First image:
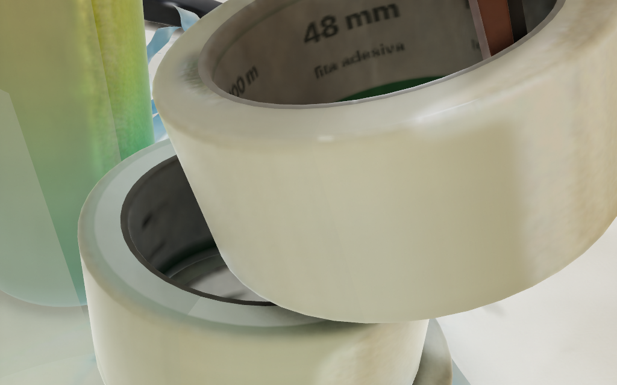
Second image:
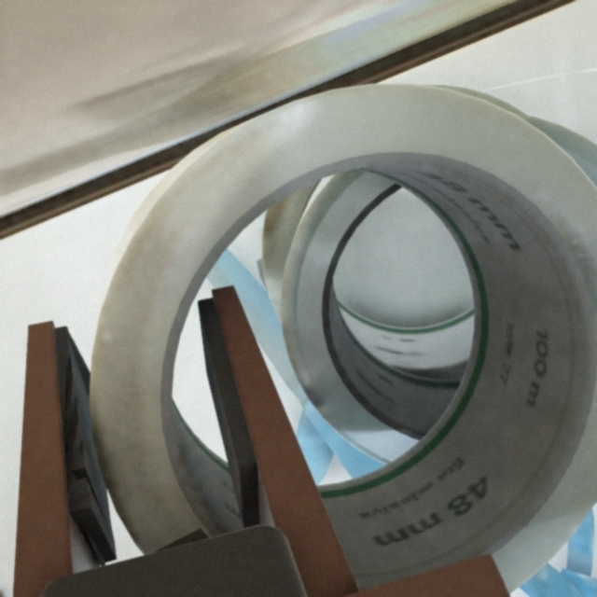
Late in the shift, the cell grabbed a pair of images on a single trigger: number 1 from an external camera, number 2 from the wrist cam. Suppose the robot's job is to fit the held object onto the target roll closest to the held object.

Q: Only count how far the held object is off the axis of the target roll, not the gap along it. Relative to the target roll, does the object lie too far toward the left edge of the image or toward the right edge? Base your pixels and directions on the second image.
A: It lies too far toward the left edge.
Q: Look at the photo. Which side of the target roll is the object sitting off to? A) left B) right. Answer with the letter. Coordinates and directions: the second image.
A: A
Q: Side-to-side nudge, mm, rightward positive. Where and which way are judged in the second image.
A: 37.7 mm
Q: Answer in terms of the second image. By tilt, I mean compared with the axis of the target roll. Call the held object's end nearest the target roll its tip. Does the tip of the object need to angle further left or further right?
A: Further right
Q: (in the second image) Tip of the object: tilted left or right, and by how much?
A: Left by 19°
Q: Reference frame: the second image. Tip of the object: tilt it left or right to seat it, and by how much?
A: Right by 19°
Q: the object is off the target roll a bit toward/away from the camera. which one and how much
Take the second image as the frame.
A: toward, 10.4 mm
